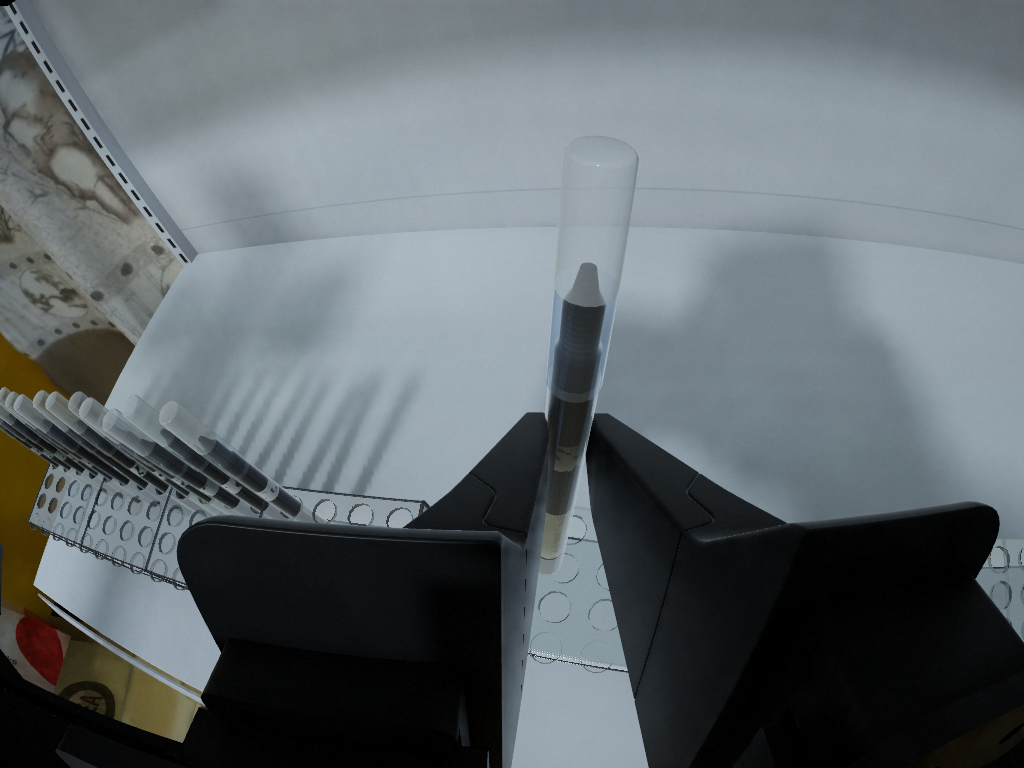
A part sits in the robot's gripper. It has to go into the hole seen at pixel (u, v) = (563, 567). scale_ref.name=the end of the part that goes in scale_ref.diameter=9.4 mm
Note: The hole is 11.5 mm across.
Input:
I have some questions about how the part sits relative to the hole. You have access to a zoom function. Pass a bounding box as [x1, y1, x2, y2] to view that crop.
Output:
[480, 520, 610, 650]
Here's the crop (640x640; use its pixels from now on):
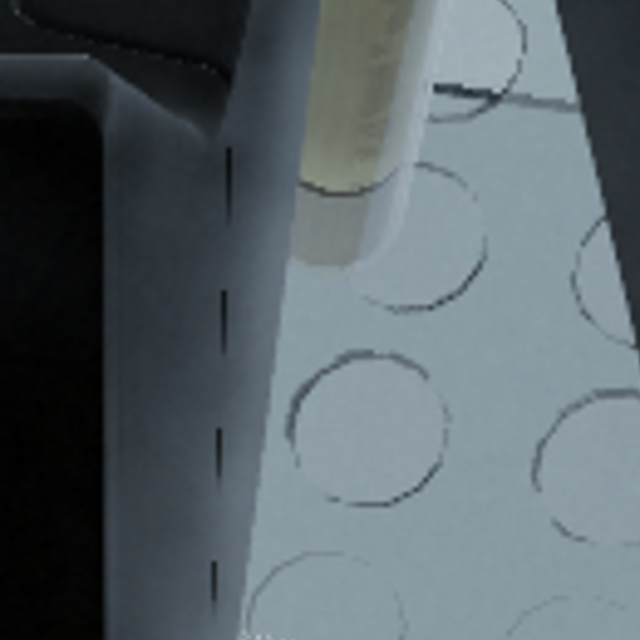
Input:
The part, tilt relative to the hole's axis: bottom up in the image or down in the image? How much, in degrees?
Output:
down, 8.0 degrees
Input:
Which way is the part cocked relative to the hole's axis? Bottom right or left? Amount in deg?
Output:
left, 11.9 degrees
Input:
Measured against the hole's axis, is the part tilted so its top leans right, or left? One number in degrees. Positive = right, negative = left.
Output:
+11.9
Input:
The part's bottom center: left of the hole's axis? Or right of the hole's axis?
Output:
left
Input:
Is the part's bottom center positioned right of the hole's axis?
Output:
no
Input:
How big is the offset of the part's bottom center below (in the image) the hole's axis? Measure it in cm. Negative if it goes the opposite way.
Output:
+0.57
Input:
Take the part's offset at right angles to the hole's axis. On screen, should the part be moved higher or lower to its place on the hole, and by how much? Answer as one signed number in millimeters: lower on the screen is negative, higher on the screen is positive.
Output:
+5.7 mm
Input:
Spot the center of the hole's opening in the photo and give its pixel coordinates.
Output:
(408, 234)
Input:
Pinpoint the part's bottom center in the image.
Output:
(328, 208)
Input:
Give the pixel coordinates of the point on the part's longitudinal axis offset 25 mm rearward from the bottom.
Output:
(355, 41)
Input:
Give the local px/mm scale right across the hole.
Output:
13.1
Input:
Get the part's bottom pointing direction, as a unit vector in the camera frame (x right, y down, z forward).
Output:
[0.00, 0.66, 0.75]
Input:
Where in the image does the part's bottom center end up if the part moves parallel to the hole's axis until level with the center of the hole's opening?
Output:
(390, 307)
